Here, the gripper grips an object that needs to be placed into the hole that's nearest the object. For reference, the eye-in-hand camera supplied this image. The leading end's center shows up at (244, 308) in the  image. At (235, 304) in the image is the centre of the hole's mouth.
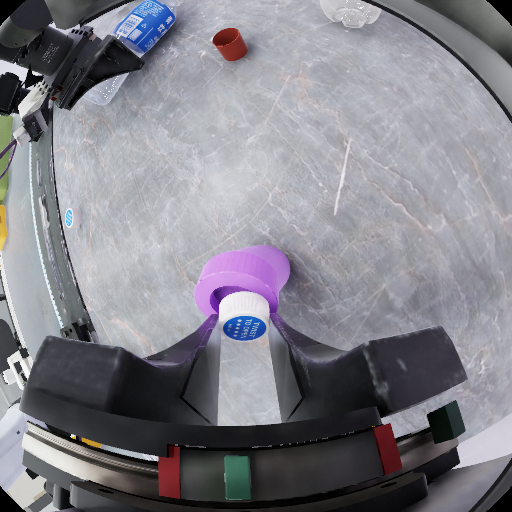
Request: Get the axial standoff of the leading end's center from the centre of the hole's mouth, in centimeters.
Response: 0.25 cm

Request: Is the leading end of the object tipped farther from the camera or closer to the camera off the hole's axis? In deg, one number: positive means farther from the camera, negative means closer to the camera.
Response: 2

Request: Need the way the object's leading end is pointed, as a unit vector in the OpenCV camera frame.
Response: [-0.06, -0.60, 0.80]

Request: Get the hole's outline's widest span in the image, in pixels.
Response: 53 px

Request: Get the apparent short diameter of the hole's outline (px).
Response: 34 px

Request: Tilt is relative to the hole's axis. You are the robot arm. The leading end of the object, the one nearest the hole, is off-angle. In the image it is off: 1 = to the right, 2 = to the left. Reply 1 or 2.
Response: 2

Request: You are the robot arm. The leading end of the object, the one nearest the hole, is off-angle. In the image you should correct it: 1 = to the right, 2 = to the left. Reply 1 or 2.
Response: 1

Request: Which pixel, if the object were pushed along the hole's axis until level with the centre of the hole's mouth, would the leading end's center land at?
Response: (244, 305)

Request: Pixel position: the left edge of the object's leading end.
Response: (219, 306)

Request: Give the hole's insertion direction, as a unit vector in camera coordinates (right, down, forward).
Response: [0.10, -0.60, 0.79]
